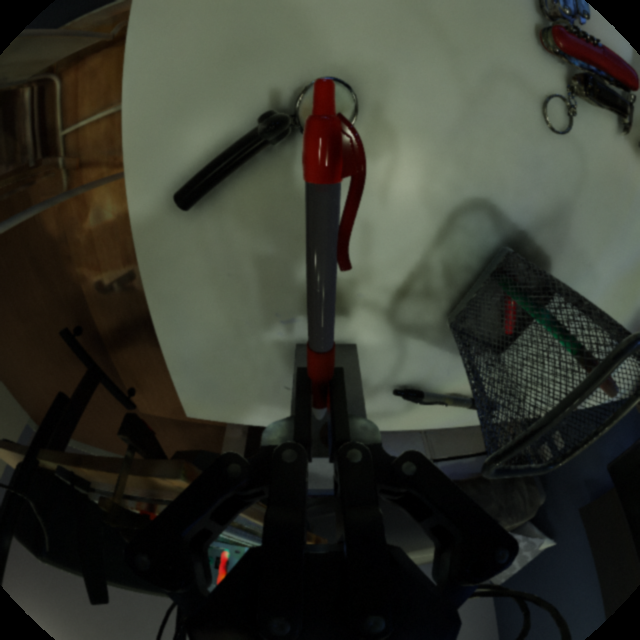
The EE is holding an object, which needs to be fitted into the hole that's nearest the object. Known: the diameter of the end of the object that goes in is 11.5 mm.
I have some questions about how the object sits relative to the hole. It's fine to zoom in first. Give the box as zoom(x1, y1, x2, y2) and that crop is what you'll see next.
zoom(260, 360, 380, 480)
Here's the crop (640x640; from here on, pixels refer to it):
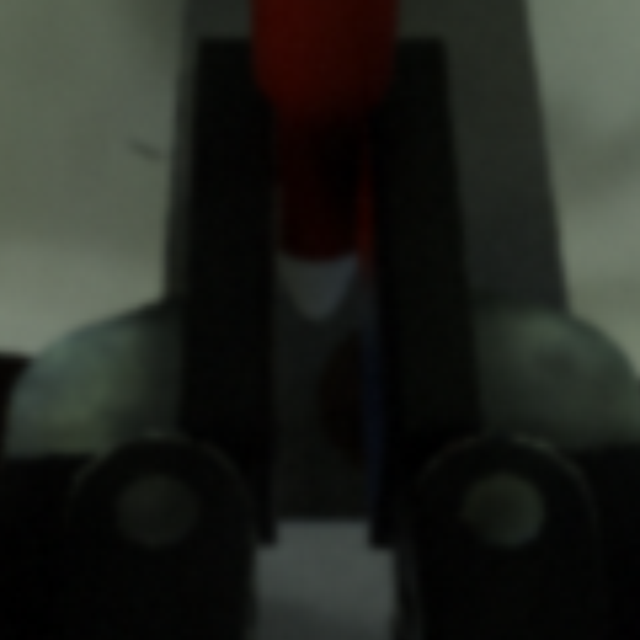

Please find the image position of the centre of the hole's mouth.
(422, 397)

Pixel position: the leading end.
(316, 301)

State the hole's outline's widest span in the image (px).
173 px

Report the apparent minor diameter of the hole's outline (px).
146 px

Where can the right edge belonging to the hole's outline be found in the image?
(509, 402)

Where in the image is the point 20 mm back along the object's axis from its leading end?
(318, 187)

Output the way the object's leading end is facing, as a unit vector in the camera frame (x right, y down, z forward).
[-0.01, 0.76, 0.64]

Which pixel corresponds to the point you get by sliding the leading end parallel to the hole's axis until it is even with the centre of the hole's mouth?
(315, 328)

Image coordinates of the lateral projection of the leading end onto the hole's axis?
(426, 372)

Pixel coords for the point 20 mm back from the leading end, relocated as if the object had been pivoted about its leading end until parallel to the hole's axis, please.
(318, 180)

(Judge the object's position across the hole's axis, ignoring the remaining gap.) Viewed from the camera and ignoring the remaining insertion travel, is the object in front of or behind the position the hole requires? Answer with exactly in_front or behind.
behind

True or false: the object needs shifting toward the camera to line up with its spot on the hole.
True

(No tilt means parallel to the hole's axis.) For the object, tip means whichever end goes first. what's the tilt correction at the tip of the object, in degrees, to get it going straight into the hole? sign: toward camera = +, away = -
+2°

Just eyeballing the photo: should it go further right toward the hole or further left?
It should go further right.
